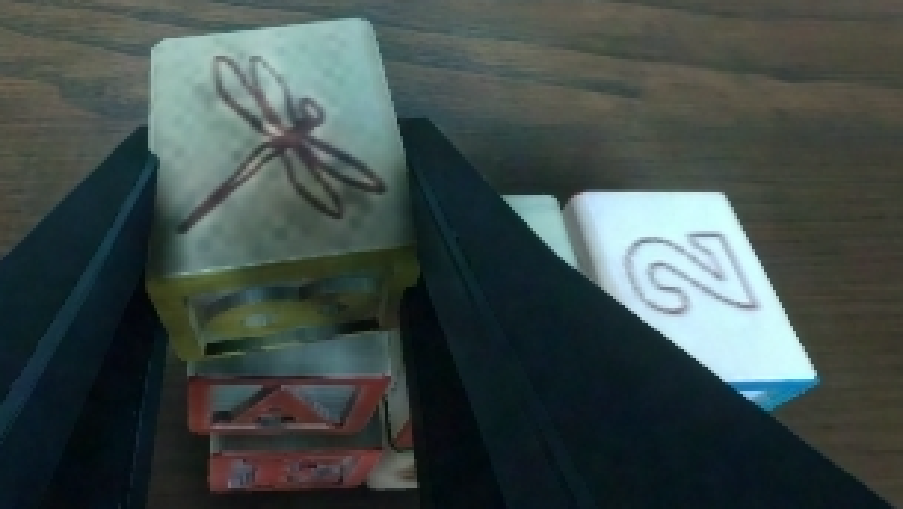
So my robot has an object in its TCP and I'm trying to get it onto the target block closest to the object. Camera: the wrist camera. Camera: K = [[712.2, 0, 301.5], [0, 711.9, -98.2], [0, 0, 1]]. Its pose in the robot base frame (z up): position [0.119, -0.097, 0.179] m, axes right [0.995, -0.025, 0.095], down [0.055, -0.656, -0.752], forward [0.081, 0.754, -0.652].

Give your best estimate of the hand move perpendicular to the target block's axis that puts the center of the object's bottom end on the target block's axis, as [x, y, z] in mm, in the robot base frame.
[2.4, 0.0, 0.0]

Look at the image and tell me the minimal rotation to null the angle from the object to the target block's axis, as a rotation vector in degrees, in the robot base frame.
[-3, 6, 0]

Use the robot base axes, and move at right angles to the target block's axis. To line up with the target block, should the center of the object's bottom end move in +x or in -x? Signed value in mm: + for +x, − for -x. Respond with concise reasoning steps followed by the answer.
Move right ≈ 2.3 mm, along [0.98, -0.20, 0.00]
Move away from the camera ≈ 0.5 mm, along [0.20, 0.98, 0.00]
x: 2.3 × 0.98 + 0.5 × 0.2 = 2.4 mm
Answer: 2.4

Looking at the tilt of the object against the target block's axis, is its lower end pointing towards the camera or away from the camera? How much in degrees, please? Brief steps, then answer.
If it were straight, the object would be seen about 25° from end-on
It's seen about 22° from end-on
Its back end leans 25 - 22 = 3° towards the camera, so its lower end points away from the camera
Answer: 3 degrees away

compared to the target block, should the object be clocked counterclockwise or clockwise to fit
clockwise

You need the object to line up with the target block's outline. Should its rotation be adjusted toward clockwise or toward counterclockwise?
It should be adjusted toward clockwise.

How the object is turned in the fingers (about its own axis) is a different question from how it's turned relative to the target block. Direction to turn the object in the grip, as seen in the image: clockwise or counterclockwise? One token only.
clockwise

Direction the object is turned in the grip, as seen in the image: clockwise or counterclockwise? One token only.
counterclockwise
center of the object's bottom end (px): (282, 231)
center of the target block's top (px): (290, 268)
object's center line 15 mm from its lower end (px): (278, 185)
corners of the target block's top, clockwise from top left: (205, 176), (371, 180), (391, 379), (189, 379)
